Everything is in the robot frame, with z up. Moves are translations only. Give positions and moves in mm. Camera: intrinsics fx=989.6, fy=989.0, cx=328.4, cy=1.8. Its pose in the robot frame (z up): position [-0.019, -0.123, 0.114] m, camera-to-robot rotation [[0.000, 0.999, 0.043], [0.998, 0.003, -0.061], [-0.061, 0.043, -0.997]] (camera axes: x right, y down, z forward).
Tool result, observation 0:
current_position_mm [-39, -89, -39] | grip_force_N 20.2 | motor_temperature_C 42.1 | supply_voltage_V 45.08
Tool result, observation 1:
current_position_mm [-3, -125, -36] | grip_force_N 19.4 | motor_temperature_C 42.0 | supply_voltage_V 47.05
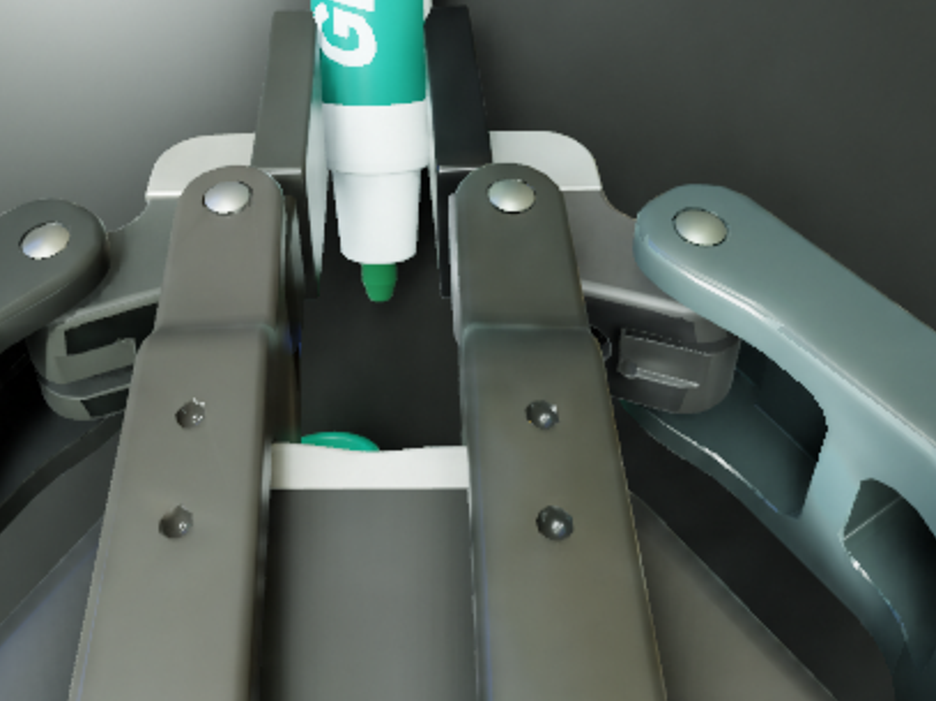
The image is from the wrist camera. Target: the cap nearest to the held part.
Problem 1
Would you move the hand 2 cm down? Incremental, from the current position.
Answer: [0, 0, -20]
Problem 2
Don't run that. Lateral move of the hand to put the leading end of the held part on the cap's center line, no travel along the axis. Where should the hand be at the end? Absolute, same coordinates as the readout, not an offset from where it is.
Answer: [-3, -134, -38]
